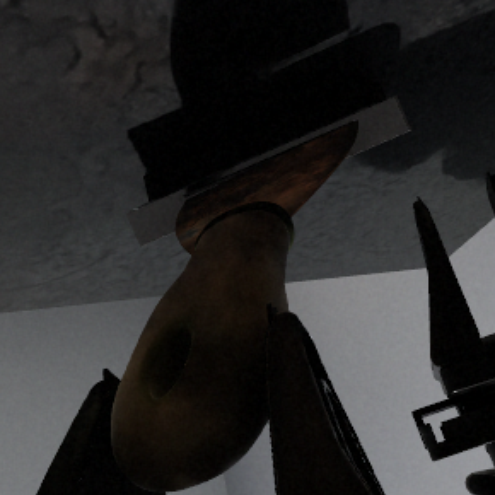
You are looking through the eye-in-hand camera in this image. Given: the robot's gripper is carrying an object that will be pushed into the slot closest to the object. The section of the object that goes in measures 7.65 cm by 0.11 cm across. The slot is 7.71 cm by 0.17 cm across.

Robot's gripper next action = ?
Tilt the object's back end 9.1° up in the image, pivoting on its leading end. Roll it 2.1° clockwise, as seen from its back end. Move the object 0.5 mm left. Then slide it straight in.
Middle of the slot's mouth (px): x=269, y=159
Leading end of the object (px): x=270, y=161
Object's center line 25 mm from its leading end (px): x=266, y=176
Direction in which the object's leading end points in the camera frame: [0.07, -0.26, 0.96]
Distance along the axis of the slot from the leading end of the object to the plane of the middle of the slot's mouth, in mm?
Hard to tell from nearly end-on: roughly 0 to 10 mm. A look from the side would settle it.
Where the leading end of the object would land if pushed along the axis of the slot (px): x=270, y=160
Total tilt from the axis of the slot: 9.1°
